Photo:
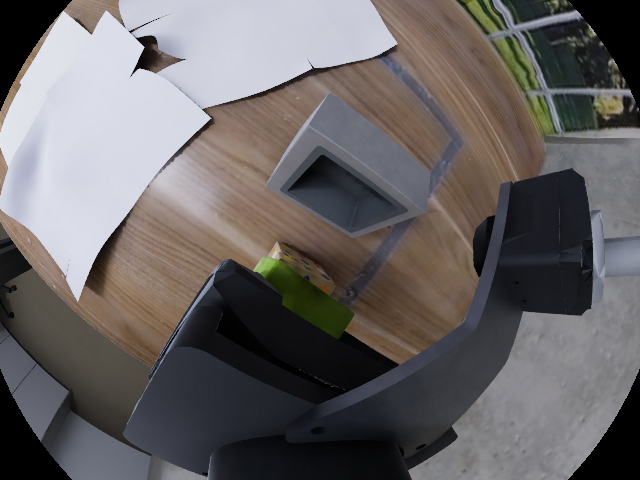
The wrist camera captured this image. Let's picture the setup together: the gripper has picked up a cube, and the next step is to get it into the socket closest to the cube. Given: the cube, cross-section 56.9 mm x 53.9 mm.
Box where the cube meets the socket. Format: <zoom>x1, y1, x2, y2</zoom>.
<zoom>200, 90, 470, 360</zoom>
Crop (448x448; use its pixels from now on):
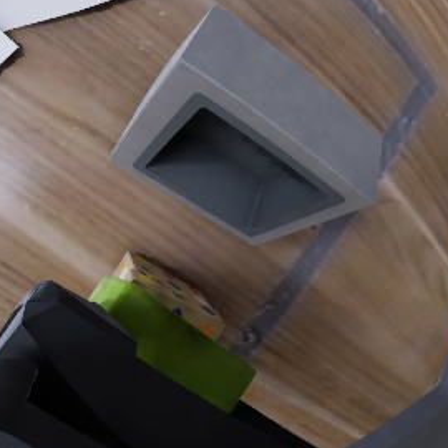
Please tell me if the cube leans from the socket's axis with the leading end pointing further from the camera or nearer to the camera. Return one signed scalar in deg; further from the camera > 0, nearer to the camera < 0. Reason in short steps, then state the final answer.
If it were straight, the cube would be seen about 79° from end-on
It's seen about 86° from end-on
Its tail end leans 86 - 79 = 7° further from the camera, so its leading end points nearer to the camera
Final answer: -7
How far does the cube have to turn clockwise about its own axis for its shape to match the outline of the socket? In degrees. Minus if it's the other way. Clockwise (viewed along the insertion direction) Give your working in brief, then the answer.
Across its leading end, its midline runs from (116, 276) to (227, 354)
Matched to the socket, that would run from (116, 276) to (227, 354)
So it's rolled about 0°
Final answer: 0
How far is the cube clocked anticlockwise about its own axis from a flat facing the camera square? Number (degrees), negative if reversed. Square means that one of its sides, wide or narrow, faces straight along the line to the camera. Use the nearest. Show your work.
Across its leading end, its midline runs from (116, 276) to (227, 354)
Square to the camera, that would run from (115, 277) to (234, 358)
So it's rolled about 20° clockwise
Final answer: -20
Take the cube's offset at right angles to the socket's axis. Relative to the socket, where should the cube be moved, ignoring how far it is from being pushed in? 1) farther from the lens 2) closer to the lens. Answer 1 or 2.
2
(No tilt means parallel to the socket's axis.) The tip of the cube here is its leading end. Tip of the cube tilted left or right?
Right
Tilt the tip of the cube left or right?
Left
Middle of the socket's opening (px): (230, 180)
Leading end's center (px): (175, 318)
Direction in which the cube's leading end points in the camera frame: [0.55, -0.80, 0.24]
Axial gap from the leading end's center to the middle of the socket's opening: 58.2 mm
